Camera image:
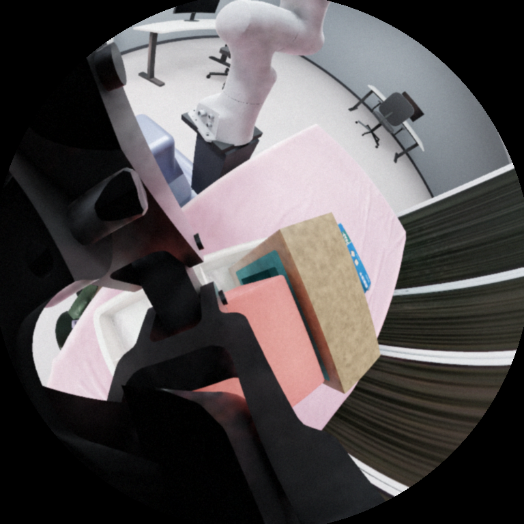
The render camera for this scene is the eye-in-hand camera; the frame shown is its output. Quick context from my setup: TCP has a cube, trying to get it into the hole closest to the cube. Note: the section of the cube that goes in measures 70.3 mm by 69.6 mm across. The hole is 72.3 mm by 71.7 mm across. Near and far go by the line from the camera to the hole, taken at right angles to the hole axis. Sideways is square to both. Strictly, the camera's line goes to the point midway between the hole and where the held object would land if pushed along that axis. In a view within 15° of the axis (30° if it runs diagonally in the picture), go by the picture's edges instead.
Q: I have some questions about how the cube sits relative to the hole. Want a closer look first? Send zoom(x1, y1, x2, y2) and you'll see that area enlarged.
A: zoom(180, 210, 390, 420)
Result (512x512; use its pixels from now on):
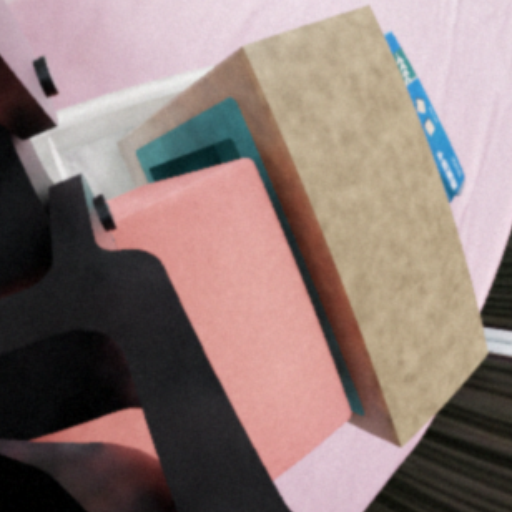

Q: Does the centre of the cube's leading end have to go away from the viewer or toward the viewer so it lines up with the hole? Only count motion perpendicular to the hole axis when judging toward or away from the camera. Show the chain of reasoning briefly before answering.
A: Leading end at (234, 285), hole at (227, 262)
Gap along the axis ≈ 5.5 mm
Pushed straight in, it lands at (250, 276)
Its miss has a component of 12.9 px toward the viewer
Scale that way ≈ 1.18 px/mm
Offset = 12.9 / 1.18 = 10.9 mm
Answer: Away

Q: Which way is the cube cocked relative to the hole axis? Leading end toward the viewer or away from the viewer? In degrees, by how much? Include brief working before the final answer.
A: If it were straight, the cube would be seen about 71° from end-on
It's seen about 67° from end-on
Its rear end leans 71 - 67 = 4° toward the viewer, so its leading end points away from the viewer
Answer: Away, 4°

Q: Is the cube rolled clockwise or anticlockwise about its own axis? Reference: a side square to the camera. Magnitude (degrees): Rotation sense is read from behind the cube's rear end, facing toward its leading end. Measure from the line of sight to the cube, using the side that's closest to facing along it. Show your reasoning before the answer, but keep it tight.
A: Across its leading end, its midline runs from (186, 173) to (276, 380)
Square to the camera, that would run from (172, 184) to (297, 385)
So it's rolled about 20° clockwise
Answer: Clockwise, 20°

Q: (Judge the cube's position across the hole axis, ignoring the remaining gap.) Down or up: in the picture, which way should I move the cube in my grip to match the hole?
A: up

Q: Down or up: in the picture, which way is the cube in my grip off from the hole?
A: down

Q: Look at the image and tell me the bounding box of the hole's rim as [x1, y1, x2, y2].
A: [148, 137, 337, 387]

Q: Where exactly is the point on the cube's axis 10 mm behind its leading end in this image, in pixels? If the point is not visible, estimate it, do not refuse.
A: (205, 302)

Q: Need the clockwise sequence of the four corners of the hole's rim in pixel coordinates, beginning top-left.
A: (148, 168), (232, 137), (337, 387), (223, 331)

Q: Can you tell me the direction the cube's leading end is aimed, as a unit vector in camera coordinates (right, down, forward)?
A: [0.82, -0.33, 0.47]

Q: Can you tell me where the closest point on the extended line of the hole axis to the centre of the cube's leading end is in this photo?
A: (212, 271)

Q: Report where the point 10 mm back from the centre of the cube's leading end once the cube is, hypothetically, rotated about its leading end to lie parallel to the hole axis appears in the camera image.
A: (204, 302)

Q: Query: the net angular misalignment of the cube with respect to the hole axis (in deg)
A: 4°
